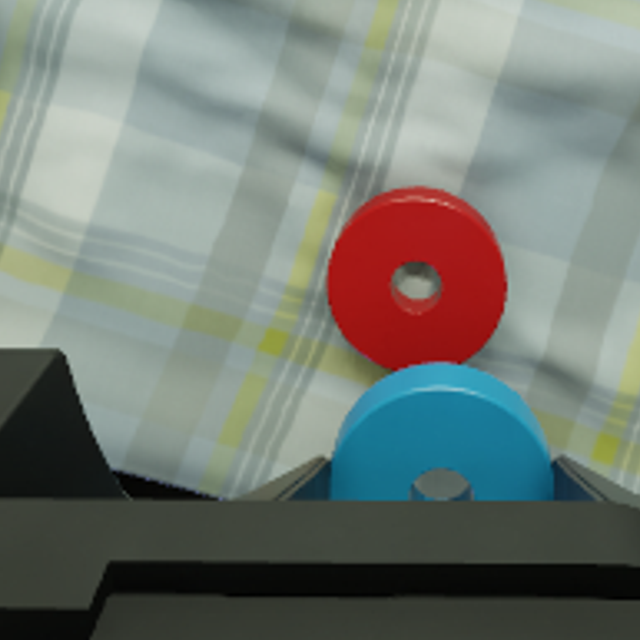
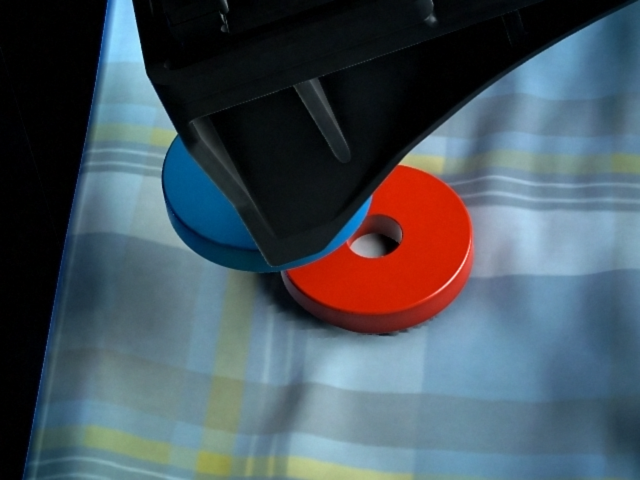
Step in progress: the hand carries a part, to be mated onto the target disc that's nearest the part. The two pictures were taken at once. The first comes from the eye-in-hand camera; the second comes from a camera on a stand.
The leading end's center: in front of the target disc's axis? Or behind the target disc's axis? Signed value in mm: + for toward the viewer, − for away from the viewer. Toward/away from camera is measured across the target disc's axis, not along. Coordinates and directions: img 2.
7.9

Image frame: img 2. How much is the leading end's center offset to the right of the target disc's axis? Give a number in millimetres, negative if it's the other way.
-21.7

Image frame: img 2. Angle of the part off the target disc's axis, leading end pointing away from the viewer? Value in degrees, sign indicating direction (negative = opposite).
1
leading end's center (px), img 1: (441, 468)
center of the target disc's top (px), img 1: (416, 287)
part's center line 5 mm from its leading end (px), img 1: (441, 488)
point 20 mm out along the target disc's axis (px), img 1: (411, 335)
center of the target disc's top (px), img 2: (374, 235)
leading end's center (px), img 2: (269, 191)
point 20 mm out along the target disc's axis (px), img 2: (367, 178)
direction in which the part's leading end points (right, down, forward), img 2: [0.08, 0.62, 0.78]
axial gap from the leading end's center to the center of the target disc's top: 29.4 mm
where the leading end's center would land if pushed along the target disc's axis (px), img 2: (284, 275)
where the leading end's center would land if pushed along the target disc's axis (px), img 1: (442, 374)

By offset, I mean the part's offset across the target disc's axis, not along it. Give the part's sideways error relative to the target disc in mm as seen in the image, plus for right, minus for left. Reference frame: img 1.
+7.4 mm

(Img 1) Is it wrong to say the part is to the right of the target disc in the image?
No
